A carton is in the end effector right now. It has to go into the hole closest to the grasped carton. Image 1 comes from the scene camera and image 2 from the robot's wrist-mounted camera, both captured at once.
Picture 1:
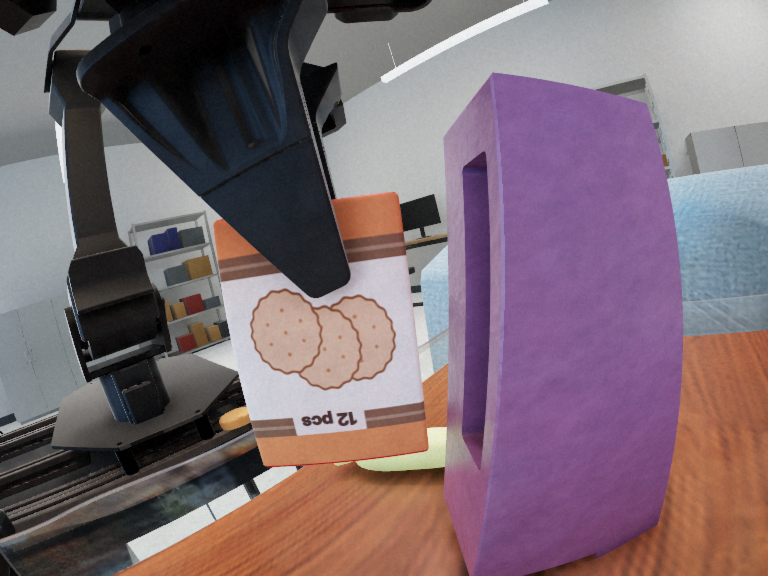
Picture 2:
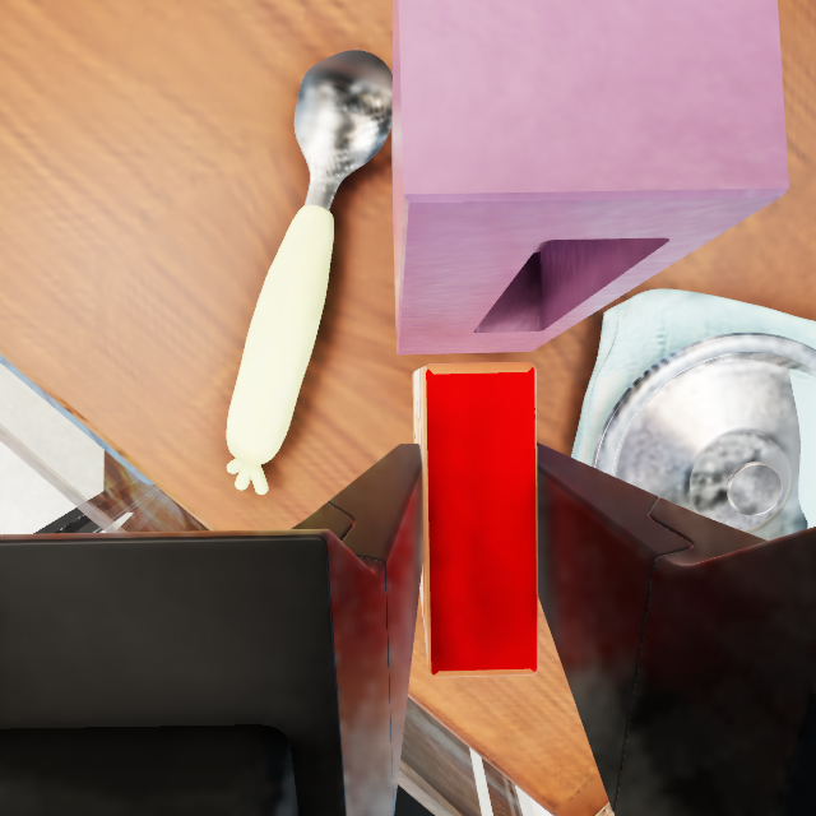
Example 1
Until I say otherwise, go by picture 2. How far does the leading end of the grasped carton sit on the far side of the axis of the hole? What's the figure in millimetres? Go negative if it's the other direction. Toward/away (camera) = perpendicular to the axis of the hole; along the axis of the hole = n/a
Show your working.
Picture 2: leading end at [457, 367], hole at [542, 299]
Picture 1: leading end at [412, 325], hole at [476, 317]
Let g be the gap along the axis, d the offset away from picture 2's camera, and s the offset to the right in picture 2
s ≈ -18.0 mm
In picture 2 it looks 12.6 mm out along the axis: 0.98 g + 0.22 d + 0.02 s = 12.6
In picture 1 it looks 1.2 mm across the axis (down is positive): 1.0 d + 0.03 s = 1.2
Solving: g = 12.8 mm, d = 1.7 mm
Answer: 1.7

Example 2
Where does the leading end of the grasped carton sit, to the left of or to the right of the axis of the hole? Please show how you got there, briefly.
Leading end at [457, 367], hole at [542, 299]
Gap along the axis ≈ 12.8 mm
Pushed straight in, it lands at [455, 307]
Its miss has a component of 87.6 px left
Scale that way ≈ 4.87 px/mm
Offset = 87.6 / 4.87 = 18.0 mm
Answer: Left

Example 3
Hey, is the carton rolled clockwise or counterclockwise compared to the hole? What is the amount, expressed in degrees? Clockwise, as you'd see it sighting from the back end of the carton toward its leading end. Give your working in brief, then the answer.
Across its leading end, its midline runs from [415, 368] to [498, 366]
Matched to the hole, that would run from [415, 368] to [497, 366]
So it's rolled about 1° counterclockwise
Answer: Counterclockwise, 1°

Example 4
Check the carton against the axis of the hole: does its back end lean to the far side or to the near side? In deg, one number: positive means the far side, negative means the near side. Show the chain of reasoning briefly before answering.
Leading end at [457, 367]
30 mm back along its center line: [459, 508]
If it were straight, that would be at [461, 510]
The difference has a component of 2.0 px to the far side
At about 0.69 px/mm, that's 2.0 / 0.69 = 2.9 mm
Its back end leans asin(2.9 / 30) = 6° that way, so its leading end points to the near side
Answer: 6

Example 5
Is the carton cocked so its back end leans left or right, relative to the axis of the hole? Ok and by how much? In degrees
Left, 1°

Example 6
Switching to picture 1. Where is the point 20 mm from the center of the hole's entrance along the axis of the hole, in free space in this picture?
[390, 322]

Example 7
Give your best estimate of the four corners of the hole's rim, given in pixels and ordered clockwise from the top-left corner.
[462, 167], [485, 149], [480, 472], [461, 435]

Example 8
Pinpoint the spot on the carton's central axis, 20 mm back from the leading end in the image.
[340, 335]

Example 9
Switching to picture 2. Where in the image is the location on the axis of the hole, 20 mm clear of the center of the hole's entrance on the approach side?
[546, 397]

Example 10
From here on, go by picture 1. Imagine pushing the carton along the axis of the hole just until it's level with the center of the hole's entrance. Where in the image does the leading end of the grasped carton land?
[457, 323]
